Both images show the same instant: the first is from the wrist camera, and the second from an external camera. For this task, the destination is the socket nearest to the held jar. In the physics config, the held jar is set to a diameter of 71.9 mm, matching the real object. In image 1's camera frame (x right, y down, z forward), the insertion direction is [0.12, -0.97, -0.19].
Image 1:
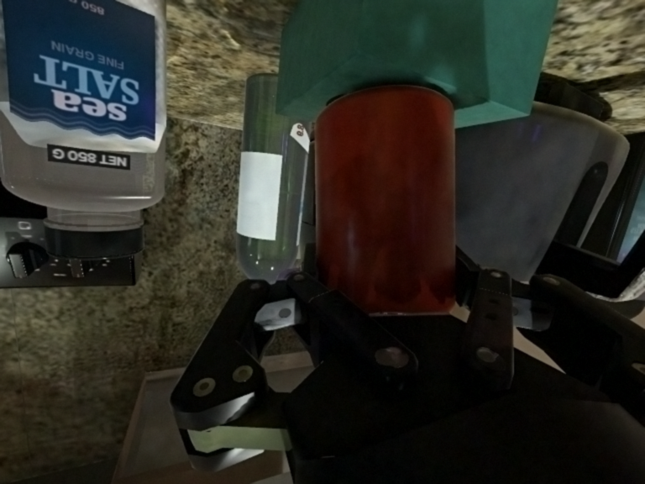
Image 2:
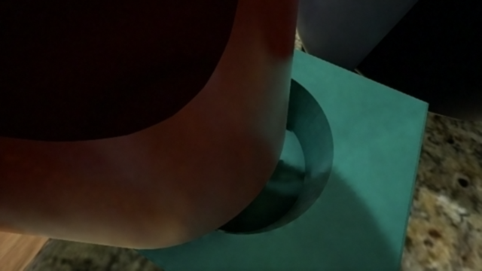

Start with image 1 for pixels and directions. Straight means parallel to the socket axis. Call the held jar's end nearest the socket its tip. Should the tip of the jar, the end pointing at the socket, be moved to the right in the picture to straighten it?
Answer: Yes
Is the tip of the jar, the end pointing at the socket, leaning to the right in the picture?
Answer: No
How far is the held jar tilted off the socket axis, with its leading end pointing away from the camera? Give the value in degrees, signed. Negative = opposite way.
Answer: 8.8
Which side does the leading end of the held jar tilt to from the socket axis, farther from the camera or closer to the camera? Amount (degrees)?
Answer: farther, 8.8°
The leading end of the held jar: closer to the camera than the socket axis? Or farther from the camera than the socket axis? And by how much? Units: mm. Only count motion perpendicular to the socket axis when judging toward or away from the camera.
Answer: closer, 22.8 mm
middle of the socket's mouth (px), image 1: (384, 112)
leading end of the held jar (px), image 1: (380, 118)
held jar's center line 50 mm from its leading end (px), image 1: (381, 210)
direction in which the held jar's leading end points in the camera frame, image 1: [-0.01, -1.00, -0.02]
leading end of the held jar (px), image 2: (179, 131)
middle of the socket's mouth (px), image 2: (242, 133)
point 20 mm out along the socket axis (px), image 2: (245, 106)
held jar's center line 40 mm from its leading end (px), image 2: (96, 13)
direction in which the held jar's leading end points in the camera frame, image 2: [0.13, 0.53, 0.84]
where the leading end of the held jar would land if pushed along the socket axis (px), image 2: (184, 141)
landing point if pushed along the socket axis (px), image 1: (383, 100)
